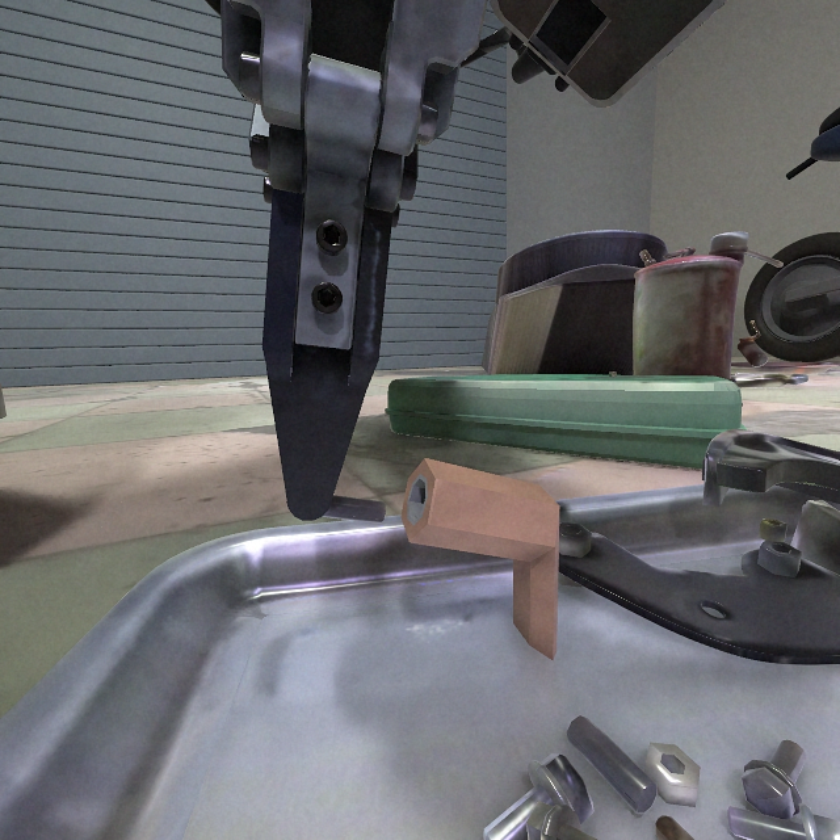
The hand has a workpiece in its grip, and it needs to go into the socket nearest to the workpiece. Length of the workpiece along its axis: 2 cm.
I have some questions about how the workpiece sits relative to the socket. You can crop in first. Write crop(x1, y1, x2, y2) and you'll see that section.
crop(290, 440, 440, 590)
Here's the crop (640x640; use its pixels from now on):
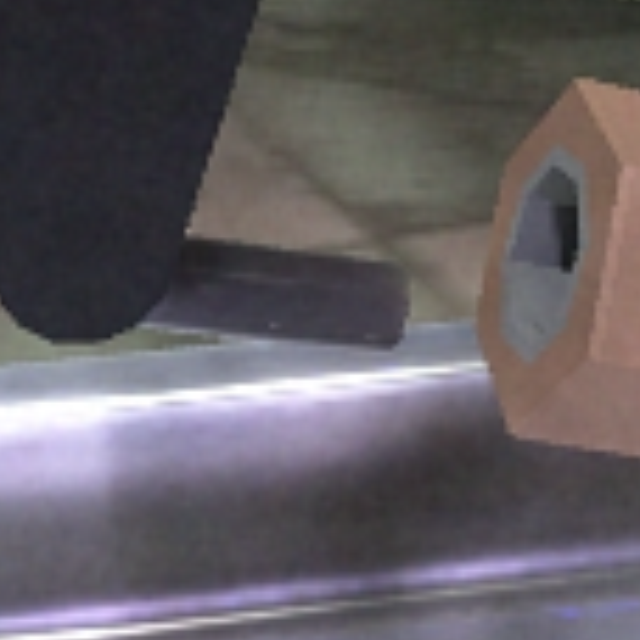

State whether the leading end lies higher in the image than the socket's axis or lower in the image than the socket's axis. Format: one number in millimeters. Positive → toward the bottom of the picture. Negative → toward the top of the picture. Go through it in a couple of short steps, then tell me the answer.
Leading end at [396, 309], socket at [542, 252]
Gap along the axis ≈ 7.1 mm
Pushed straight in, it lands at [516, 330]
Its miss has a component of 81.7 px toward the bottom of the picture
Scale that way ≈ 18.4 px/mm
Offset = 81.7 / 18.4 = 4.4 mm
Final answer: 4.4

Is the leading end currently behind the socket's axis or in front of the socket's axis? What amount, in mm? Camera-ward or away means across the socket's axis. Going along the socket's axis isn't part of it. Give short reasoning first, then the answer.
Leading end at [396, 309], socket at [542, 252]
Gap along the axis ≈ 7.1 mm
Pushed straight in, it lands at [516, 330]
Its miss has a component of 11.8 px away from the viewer
Scale that way ≈ 6.76 px/mm
Offset = 11.8 / 6.76 = 1.7 mm
Final answer: Behind, 1.7 mm

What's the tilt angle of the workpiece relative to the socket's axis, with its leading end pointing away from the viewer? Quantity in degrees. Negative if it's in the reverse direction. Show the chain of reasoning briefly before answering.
If it were straight, the workpiece would be seen about 72° from end-on
It's seen about 70° from end-on
Its tail end leans 72 - 70 = 2° toward the viewer, so its leading end points away from the viewer
Final answer: 2

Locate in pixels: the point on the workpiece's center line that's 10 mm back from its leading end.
[216, 287]

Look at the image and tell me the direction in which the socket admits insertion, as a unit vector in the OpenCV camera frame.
[0.91, 0.25, 0.34]

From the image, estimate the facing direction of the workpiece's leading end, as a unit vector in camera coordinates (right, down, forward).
[0.90, 0.20, 0.39]

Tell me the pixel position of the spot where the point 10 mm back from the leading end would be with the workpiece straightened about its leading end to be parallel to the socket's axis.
[216, 276]

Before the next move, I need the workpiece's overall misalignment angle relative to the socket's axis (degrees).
4°
